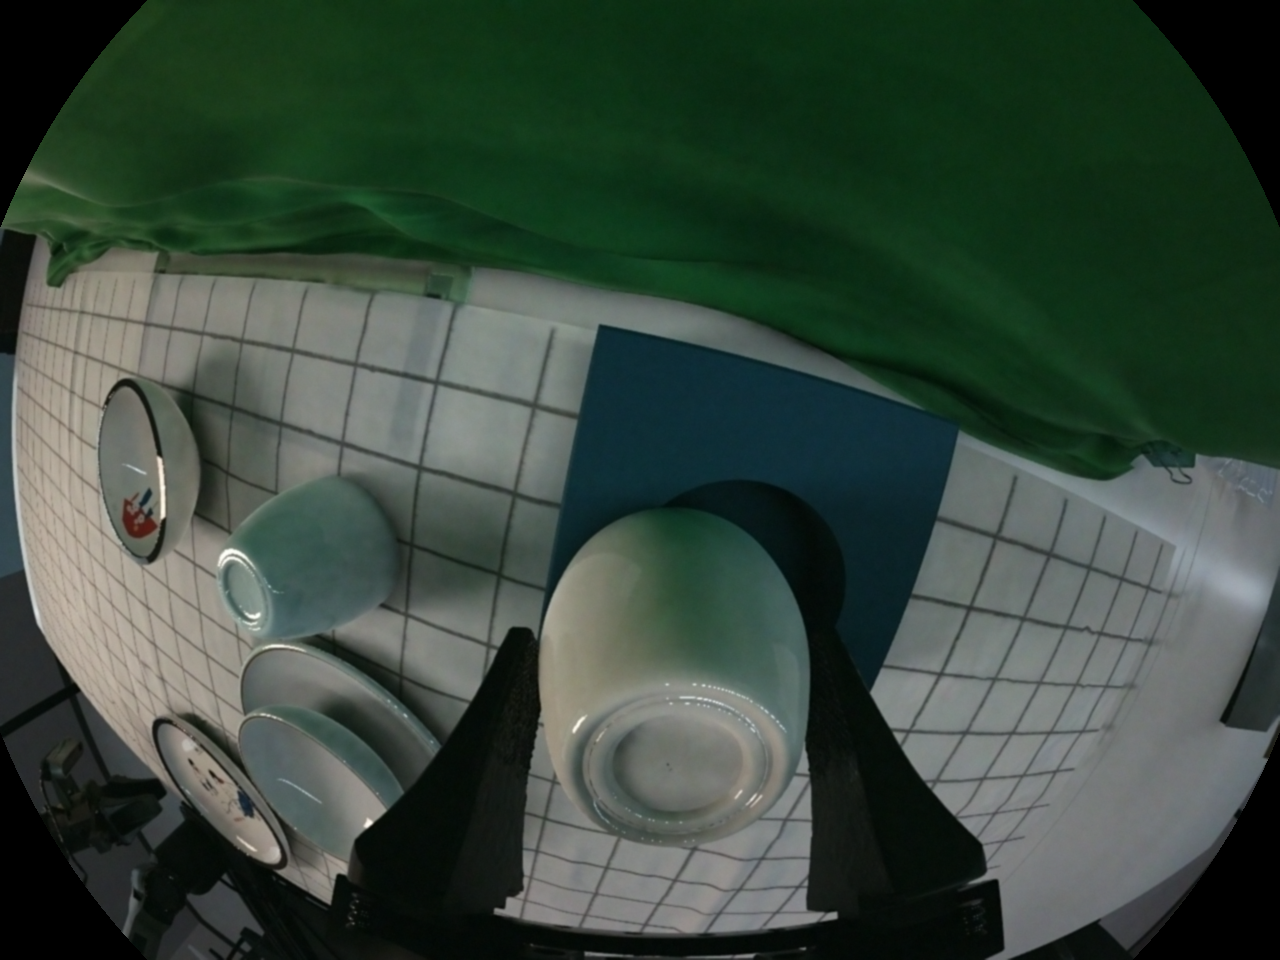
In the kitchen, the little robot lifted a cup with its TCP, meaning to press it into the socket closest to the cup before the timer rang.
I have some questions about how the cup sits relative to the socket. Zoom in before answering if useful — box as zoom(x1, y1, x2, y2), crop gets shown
zoom(510, 300, 1170, 960)
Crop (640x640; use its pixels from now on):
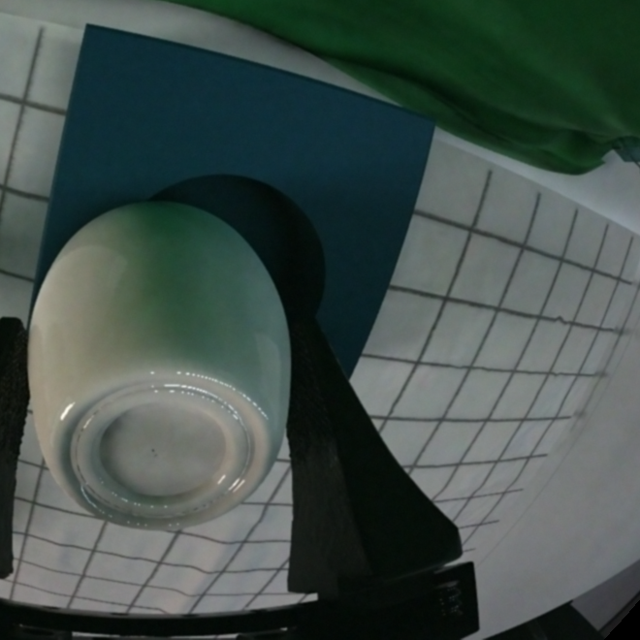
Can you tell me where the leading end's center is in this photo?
[155, 314]
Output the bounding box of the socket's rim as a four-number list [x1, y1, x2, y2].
[102, 174, 325, 383]
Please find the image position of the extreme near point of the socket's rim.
[198, 176]
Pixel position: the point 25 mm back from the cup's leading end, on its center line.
[156, 346]
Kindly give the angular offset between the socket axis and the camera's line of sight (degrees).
24.4
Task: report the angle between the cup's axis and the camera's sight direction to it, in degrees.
21.5
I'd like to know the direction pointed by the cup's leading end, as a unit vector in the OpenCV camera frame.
[0.04, -0.07, 1.00]
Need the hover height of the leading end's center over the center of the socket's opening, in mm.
2.9
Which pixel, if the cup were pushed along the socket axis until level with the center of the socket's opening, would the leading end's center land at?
[155, 310]
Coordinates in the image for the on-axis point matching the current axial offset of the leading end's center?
[217, 292]
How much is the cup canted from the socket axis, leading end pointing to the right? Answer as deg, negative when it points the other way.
-1.4
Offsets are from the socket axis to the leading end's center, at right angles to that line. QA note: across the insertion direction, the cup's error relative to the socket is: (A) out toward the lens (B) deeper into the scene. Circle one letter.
B
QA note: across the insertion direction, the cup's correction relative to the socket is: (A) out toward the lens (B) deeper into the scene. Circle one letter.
A
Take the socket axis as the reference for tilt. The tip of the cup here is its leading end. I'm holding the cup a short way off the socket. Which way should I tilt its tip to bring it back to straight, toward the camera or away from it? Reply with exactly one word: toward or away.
toward
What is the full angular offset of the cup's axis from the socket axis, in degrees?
4.7
